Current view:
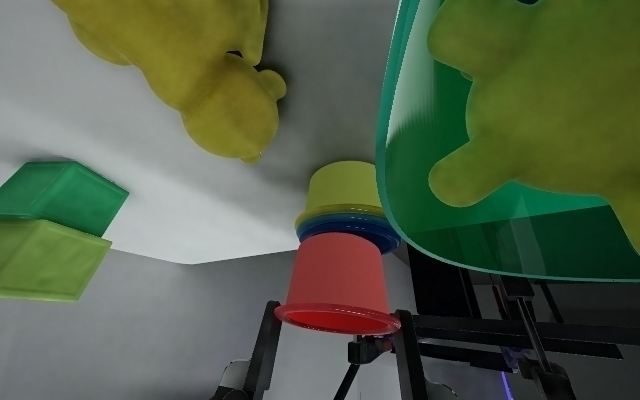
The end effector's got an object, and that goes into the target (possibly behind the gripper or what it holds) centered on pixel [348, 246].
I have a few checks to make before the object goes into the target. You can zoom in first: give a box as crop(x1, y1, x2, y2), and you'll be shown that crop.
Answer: crop(280, 180, 450, 350)
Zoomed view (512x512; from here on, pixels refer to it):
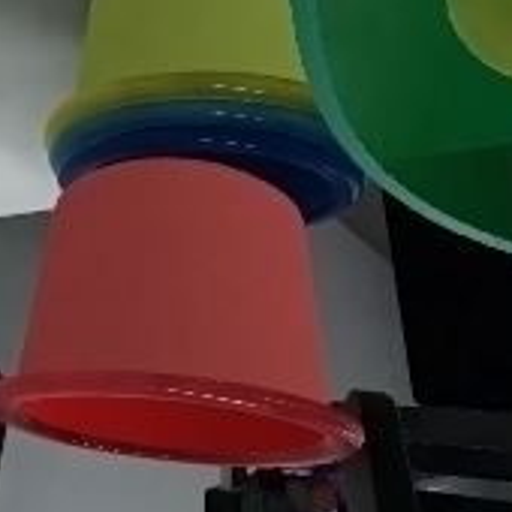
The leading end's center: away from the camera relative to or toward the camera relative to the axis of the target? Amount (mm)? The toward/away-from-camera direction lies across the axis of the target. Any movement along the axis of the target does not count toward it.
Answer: Can't tell exactly from this view: probably between 15 mm toward and 4 mm toward. I'd look again from closer, or from another side.
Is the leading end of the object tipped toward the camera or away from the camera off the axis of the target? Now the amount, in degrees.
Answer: away, 10.0°
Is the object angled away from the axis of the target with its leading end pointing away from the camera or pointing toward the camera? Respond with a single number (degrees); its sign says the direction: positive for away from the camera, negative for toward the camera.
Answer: 10.0
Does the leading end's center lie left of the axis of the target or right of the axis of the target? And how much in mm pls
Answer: left, 7 mm
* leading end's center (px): (176, 215)
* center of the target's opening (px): (204, 200)
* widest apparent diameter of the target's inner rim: 258 px
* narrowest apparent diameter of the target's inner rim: 80 px
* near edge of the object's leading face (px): (175, 153)
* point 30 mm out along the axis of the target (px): (204, 332)
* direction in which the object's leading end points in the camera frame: [0.10, -0.76, 0.64]
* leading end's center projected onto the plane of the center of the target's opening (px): (177, 187)
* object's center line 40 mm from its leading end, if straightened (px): (171, 417)
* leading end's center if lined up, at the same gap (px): (204, 227)
